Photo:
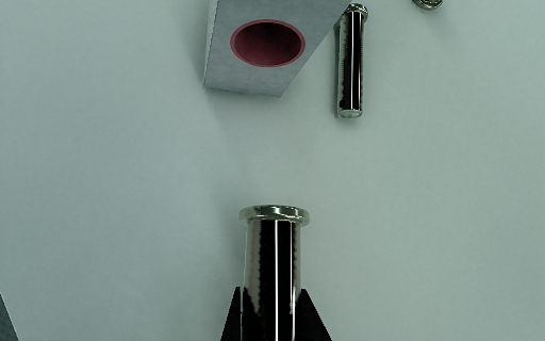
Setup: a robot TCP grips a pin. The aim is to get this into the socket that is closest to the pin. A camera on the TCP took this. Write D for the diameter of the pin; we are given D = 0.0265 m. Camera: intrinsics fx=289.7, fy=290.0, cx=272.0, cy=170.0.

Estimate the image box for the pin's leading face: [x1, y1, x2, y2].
[238, 204, 310, 219]
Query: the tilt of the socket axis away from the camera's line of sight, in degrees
54 degrees
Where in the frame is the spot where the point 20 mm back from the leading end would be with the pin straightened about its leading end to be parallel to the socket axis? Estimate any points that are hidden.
(273, 269)
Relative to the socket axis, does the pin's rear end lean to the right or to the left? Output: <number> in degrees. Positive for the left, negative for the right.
1
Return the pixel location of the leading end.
(274, 212)
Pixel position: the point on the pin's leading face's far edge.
(273, 218)
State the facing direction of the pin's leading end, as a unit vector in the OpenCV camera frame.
[0.03, -0.94, 0.34]
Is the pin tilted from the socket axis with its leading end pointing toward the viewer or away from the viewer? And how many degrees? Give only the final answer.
Away, 7 degrees
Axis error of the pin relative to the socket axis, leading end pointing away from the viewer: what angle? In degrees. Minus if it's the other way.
7
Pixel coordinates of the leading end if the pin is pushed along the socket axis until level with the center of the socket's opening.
(275, 53)
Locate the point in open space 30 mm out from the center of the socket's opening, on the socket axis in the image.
(266, 115)
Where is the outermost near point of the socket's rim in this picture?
(267, 22)
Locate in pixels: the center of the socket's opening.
(267, 46)
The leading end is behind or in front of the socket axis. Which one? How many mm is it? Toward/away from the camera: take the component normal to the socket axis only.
Behind, 4.5 mm
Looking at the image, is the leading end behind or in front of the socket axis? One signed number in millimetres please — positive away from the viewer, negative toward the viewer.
4.5
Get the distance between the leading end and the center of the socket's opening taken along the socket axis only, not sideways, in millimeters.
66.3 mm
